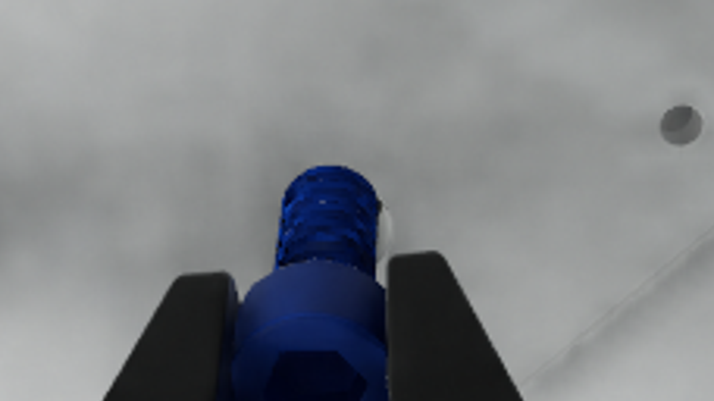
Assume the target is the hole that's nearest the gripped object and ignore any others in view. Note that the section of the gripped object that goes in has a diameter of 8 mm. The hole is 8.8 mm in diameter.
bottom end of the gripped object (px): [330, 204]
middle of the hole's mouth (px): [341, 232]
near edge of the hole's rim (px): [335, 185]
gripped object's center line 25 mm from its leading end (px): [316, 366]
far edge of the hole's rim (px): [347, 278]
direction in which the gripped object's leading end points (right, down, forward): [0.01, -0.50, 0.86]
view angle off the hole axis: 20 degrees
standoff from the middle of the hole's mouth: 0.0100 m
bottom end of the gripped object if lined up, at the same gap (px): [347, 272]
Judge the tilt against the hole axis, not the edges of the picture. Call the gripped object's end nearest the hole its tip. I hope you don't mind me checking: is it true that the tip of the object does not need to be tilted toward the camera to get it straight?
Yes
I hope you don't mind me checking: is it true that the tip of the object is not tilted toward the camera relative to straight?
No
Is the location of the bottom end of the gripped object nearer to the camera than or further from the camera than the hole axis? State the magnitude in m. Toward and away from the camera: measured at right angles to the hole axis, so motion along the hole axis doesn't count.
nearer, 0.0063 m
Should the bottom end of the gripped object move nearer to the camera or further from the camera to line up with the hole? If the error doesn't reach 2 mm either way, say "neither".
further
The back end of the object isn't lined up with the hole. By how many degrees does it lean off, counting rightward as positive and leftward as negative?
-6°
